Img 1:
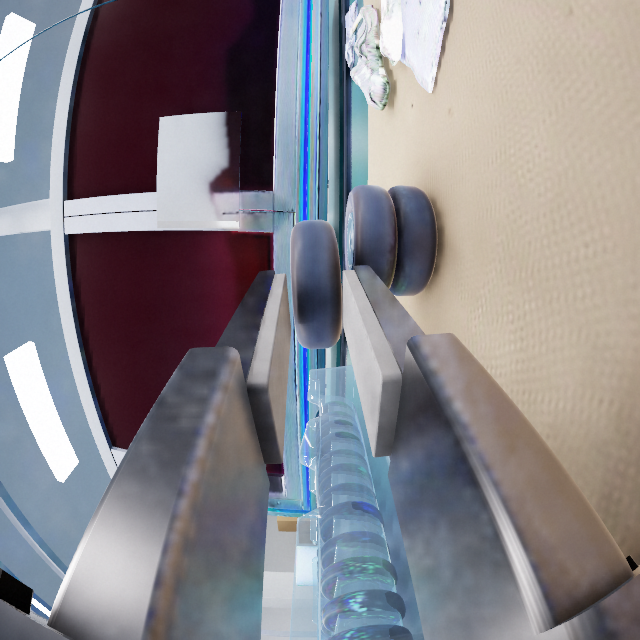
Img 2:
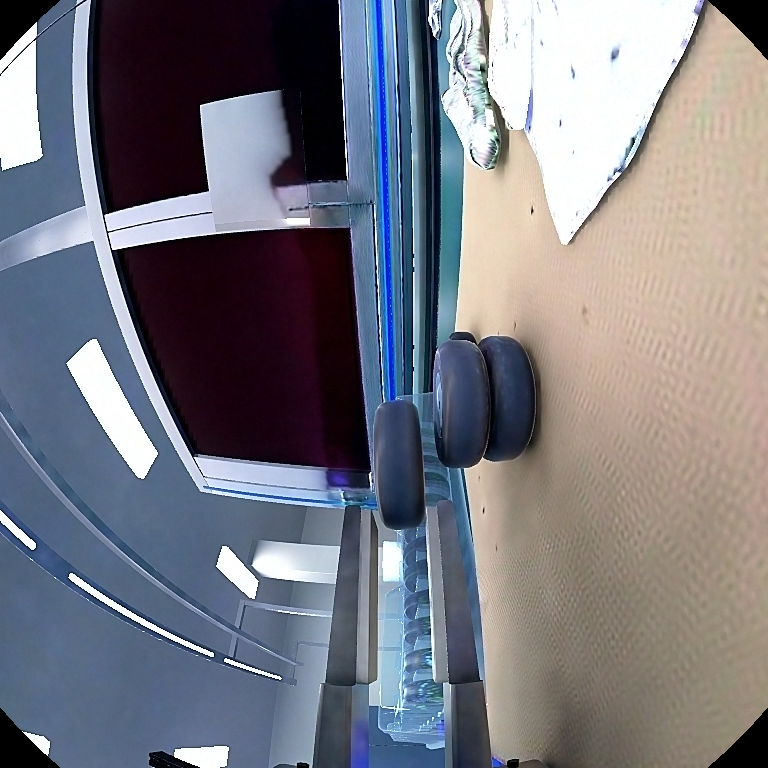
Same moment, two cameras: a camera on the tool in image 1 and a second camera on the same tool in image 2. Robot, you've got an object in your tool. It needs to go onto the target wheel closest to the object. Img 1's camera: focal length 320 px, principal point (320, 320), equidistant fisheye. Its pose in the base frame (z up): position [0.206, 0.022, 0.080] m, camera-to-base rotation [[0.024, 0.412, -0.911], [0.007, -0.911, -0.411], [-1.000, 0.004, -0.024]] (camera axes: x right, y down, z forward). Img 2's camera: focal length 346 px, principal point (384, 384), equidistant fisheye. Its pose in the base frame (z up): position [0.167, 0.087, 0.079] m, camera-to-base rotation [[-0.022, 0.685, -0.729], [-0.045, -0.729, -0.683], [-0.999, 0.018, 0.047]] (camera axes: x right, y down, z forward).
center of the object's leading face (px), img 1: (336, 283)
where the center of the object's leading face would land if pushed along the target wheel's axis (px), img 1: (352, 283)
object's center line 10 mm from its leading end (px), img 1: (307, 285)
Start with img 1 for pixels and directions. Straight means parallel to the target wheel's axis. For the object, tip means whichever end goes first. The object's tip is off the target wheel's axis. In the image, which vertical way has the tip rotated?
Up
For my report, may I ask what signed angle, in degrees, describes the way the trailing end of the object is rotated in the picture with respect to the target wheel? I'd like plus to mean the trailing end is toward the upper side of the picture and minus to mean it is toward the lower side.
-3°
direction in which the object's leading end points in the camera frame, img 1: [1.00, -0.06, 0.03]
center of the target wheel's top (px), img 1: (348, 240)
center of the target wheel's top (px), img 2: (436, 404)
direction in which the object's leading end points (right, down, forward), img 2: [1.00, -0.07, -0.06]
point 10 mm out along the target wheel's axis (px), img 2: (407, 405)
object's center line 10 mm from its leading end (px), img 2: (392, 465)
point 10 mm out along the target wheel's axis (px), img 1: (322, 240)
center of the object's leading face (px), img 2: (421, 463)
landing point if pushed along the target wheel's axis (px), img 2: (438, 463)
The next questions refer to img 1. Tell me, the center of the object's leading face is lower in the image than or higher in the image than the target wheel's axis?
lower
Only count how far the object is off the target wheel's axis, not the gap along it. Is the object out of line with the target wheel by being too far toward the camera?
Yes
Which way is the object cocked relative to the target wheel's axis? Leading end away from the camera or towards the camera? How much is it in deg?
away, 1 degree
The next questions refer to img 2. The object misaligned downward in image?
Yes
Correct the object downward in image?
No
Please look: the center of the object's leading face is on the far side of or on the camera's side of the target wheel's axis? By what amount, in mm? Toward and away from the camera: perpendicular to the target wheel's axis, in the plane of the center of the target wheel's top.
camera's side, 0.6 mm
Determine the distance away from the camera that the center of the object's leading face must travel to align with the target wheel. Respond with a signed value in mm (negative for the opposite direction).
0.6
